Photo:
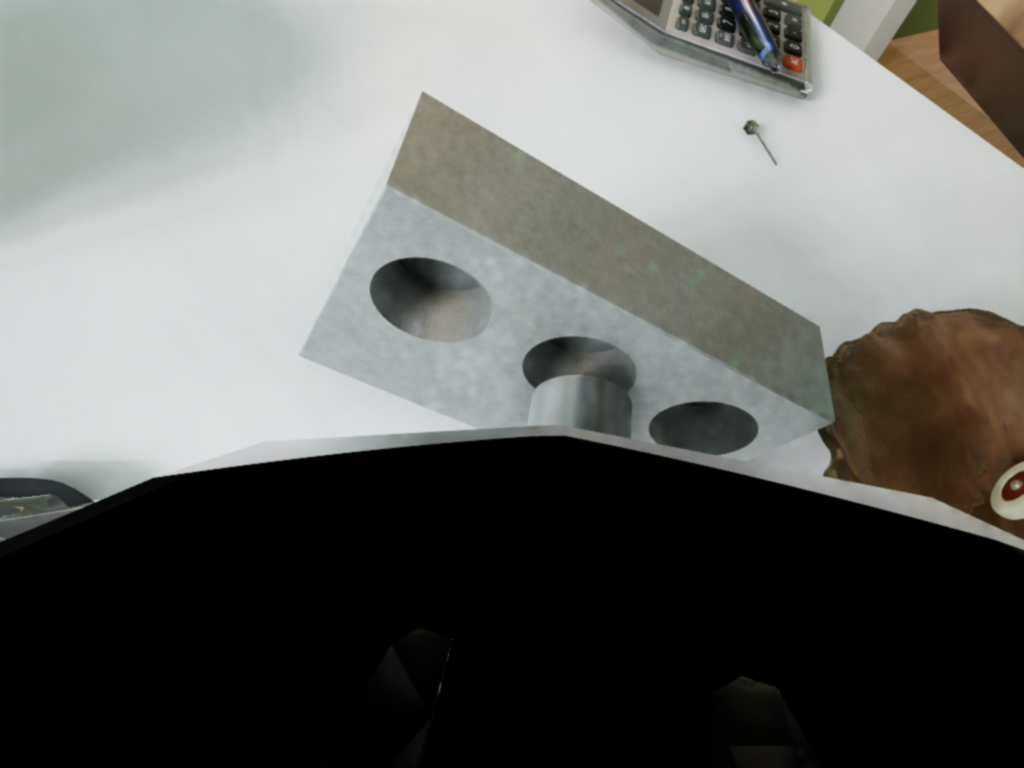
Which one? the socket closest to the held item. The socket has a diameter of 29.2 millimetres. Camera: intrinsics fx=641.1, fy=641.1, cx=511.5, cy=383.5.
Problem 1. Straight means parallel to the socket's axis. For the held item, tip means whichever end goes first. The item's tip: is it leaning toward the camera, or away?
toward
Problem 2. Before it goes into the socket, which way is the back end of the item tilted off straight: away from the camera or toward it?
The back end is tilted 2° away from the camera.
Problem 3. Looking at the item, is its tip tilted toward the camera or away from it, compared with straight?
toward
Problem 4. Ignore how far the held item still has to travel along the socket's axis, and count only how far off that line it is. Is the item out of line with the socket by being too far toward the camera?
No
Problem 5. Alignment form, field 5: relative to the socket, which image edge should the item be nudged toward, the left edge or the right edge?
Left edge
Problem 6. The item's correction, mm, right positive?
-2 mm
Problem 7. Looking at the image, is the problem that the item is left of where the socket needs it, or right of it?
It's right of it.
